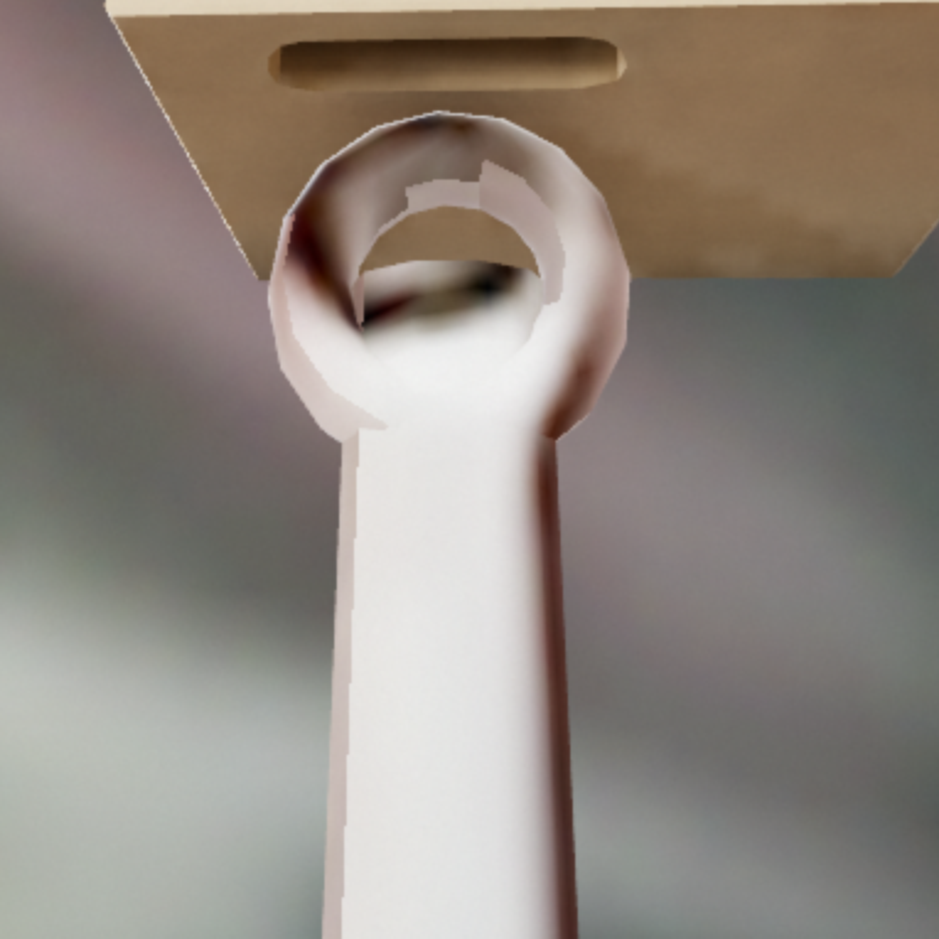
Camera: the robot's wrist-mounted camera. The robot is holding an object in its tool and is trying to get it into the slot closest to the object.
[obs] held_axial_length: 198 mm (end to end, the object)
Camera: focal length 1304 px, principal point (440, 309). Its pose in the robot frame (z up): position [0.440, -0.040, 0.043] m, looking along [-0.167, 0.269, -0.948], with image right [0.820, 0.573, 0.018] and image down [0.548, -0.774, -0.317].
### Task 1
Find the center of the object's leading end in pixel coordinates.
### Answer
(444, 116)
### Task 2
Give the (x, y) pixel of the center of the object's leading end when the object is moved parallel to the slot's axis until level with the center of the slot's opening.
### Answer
(445, 87)
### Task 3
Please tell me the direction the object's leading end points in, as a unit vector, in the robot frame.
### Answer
[-0.56, 0.81, -0.18]
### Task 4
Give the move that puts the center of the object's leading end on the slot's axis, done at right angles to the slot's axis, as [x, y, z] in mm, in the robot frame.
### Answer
[-0.1, 0.0, 3.5]
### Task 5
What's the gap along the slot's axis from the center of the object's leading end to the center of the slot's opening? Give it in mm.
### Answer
2.6 mm
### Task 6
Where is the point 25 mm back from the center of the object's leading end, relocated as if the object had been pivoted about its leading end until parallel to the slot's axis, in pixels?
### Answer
(439, 430)
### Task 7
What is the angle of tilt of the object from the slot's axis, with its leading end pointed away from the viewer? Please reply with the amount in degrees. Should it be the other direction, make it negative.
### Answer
10
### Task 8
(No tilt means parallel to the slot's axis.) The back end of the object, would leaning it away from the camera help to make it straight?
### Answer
Yes
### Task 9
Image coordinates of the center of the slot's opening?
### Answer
(445, 65)
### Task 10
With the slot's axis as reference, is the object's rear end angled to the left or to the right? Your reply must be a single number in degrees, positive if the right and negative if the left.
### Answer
1
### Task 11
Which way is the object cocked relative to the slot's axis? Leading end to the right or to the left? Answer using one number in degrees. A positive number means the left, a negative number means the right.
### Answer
1
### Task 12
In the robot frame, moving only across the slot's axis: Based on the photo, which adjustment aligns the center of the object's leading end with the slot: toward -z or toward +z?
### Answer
+z
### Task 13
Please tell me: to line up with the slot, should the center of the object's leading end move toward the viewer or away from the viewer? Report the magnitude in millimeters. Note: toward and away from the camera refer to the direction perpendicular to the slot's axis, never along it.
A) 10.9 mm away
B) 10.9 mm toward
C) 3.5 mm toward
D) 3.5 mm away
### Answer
C
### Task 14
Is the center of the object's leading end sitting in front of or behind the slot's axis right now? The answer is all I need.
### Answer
behind
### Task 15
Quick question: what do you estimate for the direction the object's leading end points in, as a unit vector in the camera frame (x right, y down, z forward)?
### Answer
[0.00, -0.88, 0.48]
